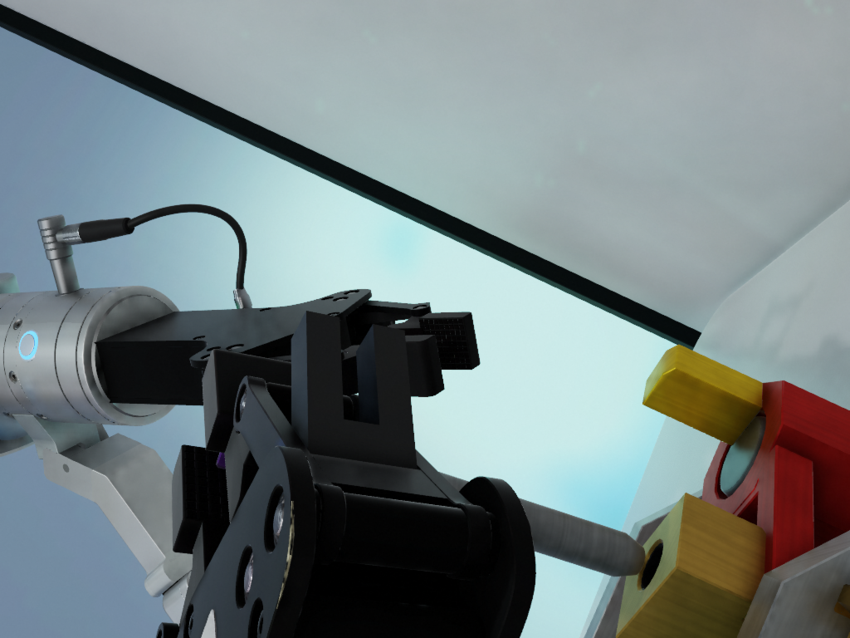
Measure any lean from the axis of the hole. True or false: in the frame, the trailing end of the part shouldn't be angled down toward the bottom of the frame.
True
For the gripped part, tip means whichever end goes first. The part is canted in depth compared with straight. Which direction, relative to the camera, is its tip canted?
Away from the camera
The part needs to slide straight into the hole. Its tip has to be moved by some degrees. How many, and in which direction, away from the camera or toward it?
9 degrees, toward the camera.
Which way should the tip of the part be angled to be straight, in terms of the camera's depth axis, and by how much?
Toward the camera, 9°
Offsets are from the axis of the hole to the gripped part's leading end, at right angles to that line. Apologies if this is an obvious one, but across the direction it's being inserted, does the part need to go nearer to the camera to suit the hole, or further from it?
further
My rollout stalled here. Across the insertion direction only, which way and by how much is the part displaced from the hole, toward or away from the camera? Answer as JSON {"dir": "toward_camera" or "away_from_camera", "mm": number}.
{"dir": "toward_camera", "mm": 4.2}
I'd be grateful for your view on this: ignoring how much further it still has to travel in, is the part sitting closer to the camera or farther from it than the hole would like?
closer
